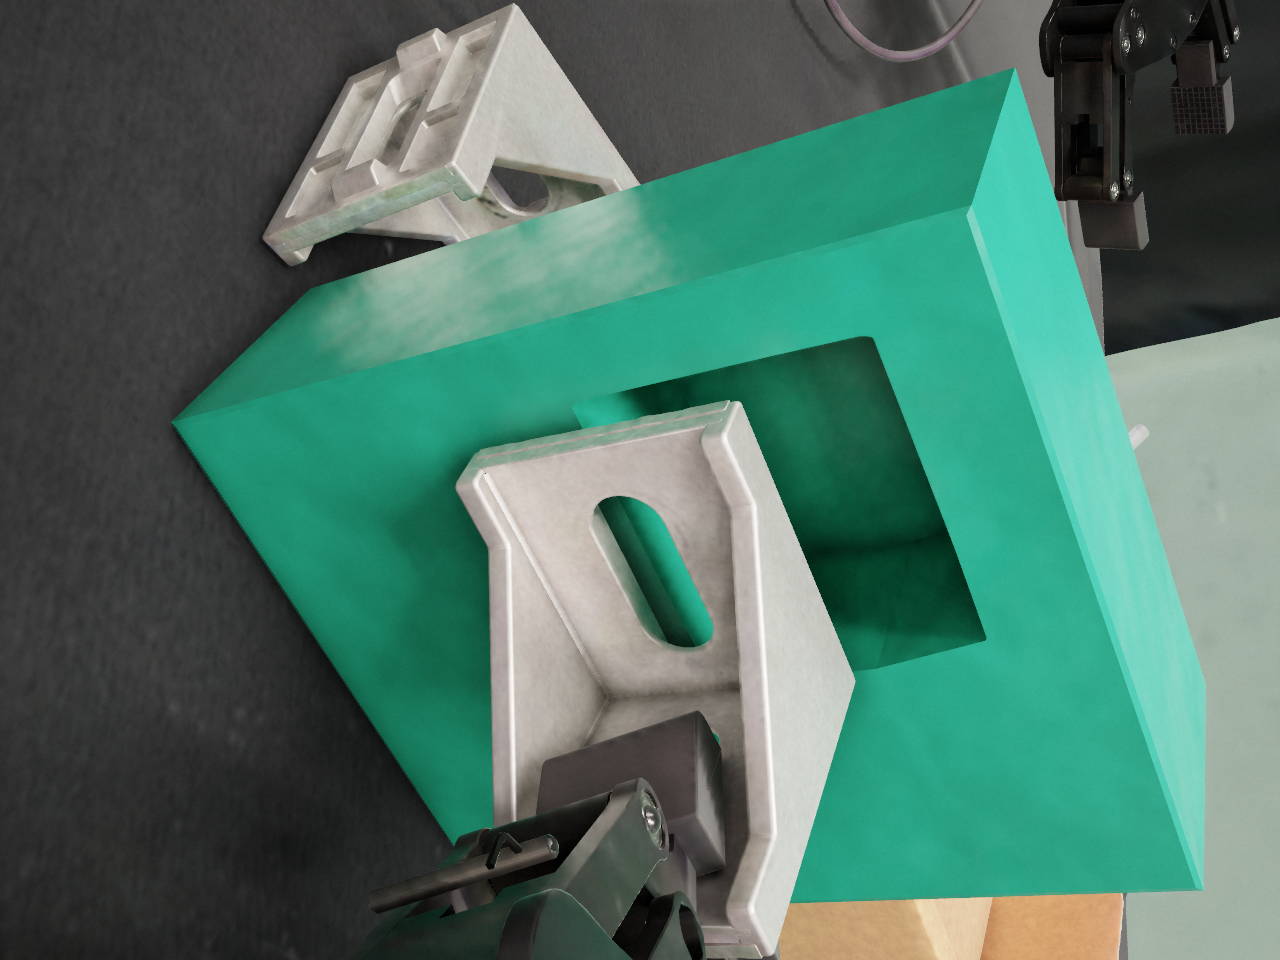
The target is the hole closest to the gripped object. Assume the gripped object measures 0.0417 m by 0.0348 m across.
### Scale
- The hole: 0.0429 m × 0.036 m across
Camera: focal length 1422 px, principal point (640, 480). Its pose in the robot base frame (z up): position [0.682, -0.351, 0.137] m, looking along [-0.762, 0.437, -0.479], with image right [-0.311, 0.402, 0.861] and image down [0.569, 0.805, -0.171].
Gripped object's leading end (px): (676, 558)
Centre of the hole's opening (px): (784, 529)
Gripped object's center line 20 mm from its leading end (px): (617, 672)
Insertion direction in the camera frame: [0.31, -0.57, 0.76]
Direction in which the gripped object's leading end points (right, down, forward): [0.33, -0.57, 0.75]
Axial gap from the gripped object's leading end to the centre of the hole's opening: 0.08 cm
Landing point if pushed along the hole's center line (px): (678, 554)
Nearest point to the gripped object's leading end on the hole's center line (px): (782, 533)
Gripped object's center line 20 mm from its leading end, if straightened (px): (621, 672)
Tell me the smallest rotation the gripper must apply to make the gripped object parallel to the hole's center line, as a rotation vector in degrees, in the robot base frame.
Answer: [0, -2, 0]
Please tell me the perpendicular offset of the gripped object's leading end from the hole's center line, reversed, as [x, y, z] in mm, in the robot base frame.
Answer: [0.0, -0.9, 14.0]
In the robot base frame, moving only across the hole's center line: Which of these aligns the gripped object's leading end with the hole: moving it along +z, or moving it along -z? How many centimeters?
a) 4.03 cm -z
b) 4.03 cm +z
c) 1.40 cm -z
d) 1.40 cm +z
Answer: d
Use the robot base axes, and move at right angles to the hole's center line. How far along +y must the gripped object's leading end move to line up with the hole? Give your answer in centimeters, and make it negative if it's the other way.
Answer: -0.09
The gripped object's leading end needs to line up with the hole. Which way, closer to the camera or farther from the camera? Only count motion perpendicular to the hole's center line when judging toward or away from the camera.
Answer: Closer
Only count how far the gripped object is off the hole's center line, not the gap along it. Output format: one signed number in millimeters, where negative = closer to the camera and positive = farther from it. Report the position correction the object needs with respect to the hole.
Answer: -9.9
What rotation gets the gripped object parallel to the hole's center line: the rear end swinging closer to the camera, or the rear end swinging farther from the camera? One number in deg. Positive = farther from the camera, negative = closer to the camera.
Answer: -1
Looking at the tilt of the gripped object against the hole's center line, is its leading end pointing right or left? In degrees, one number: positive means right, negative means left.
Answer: 1
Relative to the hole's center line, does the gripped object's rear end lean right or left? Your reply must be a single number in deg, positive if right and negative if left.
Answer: -1
